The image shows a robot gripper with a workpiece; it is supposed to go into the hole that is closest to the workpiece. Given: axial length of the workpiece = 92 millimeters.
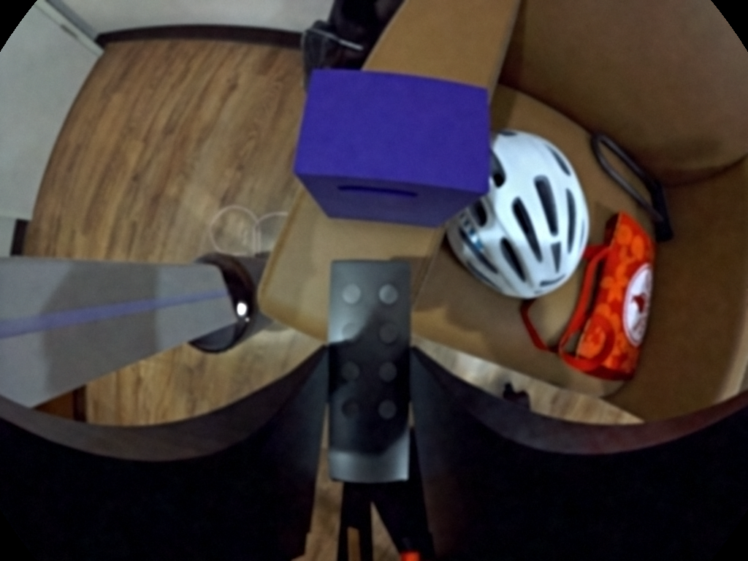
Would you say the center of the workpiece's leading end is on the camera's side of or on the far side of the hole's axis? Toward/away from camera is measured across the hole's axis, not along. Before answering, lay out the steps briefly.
Leading end at (370, 261), hole at (377, 191)
Gap along the axis ≈ 28.6 mm
Pushed straight in, it lands at (377, 193)
Its miss has a component of 2.7 px away from the camera
Scale that way ≈ 0.64 px/mm
Offset = 2.7 / 0.64 = 4.2 mm
=> Far side
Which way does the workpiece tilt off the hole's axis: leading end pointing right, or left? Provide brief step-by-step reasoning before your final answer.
Leading end at (370, 261)
50 mm back along its center line: (368, 386)
If it were straight, that would be at (359, 379)
The difference has a component of 9.3 px right
At about 2.44 px/mm, that's 9.3 / 2.44 = 3.8 mm
Its back end leans asin(3.8 / 50) = 4° that way, so its leading end points left
=> Left
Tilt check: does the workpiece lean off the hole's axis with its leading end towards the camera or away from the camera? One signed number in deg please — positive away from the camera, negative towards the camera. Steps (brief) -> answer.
If it were straight, the workpiece would be seen about 88° from end-on
It's seen about 76° from end-on
Its back end leans 88 - 76 = 12° towards the camera, so its leading end points away from the camera
=> 12
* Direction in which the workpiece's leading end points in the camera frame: [0.01, -0.98, 0.18]
